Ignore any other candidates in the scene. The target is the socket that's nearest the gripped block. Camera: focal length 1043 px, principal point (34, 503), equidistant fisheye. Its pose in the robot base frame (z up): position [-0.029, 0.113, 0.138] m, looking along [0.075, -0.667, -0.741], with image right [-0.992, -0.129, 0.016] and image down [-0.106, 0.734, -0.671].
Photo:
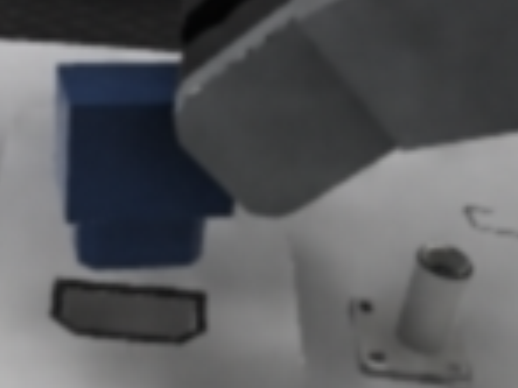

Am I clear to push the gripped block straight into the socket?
Not yet. Twist the gripped block 14 degrees clockwise, as seen from its rear end. Then guide it straight in.

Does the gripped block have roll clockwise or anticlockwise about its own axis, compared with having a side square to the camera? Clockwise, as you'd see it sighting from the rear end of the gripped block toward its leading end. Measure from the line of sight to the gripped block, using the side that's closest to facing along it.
anticlockwise

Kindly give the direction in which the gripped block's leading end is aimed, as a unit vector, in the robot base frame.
[-0.01, -0.01, -1.00]

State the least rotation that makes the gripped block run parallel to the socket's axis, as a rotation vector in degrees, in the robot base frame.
[1, -1, 0]

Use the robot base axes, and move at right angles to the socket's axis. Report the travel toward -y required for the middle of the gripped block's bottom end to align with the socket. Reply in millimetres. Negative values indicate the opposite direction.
-0.3

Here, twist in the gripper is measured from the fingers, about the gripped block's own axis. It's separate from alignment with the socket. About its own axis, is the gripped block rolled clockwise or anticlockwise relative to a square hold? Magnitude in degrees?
14 degrees anticlockwise

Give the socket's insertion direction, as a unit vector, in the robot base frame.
[0.00, 0.00, -1.00]

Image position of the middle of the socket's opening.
(129, 311)

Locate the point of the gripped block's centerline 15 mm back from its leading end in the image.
(144, 152)

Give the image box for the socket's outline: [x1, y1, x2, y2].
[62, 285, 196, 338]

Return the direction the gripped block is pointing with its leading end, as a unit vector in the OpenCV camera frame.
[0.00, 0.66, 0.75]

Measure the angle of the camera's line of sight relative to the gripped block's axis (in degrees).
56

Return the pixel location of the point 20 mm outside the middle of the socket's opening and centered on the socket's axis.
(140, 185)

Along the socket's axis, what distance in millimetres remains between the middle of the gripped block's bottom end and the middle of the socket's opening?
9.7 mm

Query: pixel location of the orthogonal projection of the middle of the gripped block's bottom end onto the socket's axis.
(134, 253)

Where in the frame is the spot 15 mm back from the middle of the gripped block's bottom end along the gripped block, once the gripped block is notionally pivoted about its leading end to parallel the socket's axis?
(146, 152)

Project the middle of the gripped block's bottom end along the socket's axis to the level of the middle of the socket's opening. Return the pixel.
(131, 310)
